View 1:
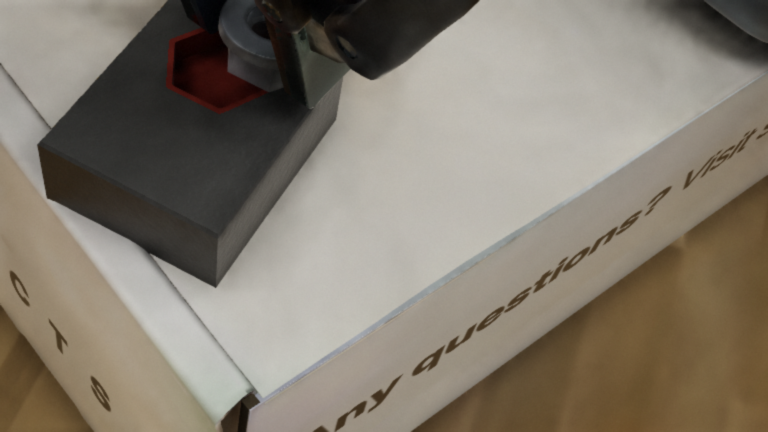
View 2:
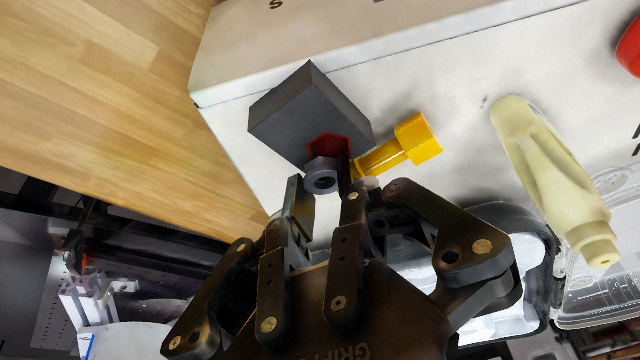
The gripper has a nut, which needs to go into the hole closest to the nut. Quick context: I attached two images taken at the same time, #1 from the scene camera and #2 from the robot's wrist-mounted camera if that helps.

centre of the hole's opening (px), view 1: (221, 65)
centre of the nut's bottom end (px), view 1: (268, 60)
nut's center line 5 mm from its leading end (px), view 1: (270, 44)
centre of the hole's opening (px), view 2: (329, 149)
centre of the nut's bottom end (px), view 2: (321, 166)
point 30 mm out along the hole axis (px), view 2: (334, 190)
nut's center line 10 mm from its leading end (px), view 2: (324, 180)
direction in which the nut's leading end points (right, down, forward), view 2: [-0.16, -0.80, 0.57]
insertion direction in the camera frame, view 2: [-0.08, -0.76, 0.65]
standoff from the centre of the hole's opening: 4 mm
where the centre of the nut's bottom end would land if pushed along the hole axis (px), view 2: (320, 161)
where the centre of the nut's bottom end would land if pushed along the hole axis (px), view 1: (267, 71)
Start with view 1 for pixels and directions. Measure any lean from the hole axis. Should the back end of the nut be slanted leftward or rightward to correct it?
It should be slanted leftward.
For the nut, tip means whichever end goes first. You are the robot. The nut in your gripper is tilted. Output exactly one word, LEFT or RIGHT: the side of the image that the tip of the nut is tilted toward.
LEFT
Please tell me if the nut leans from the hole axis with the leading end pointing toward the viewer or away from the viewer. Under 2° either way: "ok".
toward
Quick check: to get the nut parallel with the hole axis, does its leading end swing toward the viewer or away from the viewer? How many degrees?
6° away
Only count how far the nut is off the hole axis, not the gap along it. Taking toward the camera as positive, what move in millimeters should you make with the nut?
-1 mm
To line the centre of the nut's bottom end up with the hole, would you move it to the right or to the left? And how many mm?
11 mm left
